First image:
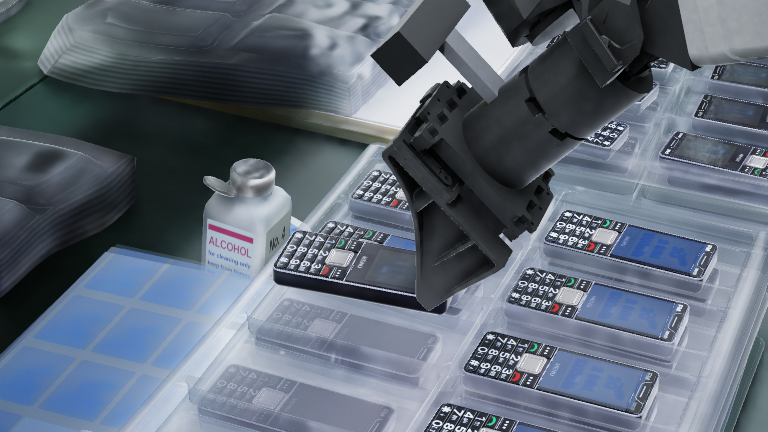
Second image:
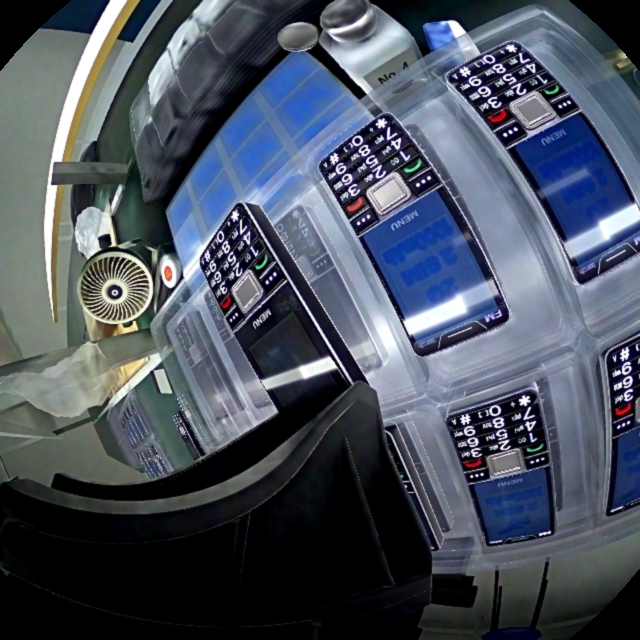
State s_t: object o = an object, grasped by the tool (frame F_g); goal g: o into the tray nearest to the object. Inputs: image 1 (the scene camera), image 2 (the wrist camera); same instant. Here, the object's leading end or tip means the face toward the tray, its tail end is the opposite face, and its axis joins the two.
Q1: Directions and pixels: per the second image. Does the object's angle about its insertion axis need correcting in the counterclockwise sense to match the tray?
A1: No.
